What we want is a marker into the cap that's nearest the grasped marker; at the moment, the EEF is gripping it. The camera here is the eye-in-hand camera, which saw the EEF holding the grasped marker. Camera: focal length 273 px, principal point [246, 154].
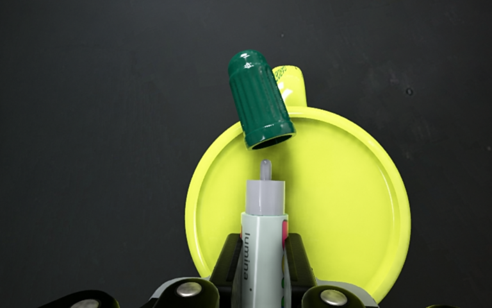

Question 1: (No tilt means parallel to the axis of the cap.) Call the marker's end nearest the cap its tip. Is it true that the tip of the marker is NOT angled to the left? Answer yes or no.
yes

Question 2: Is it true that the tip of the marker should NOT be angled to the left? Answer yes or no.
no

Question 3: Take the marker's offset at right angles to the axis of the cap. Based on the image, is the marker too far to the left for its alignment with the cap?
Yes

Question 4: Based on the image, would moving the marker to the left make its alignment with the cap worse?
Yes

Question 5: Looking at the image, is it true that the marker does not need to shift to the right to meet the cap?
No
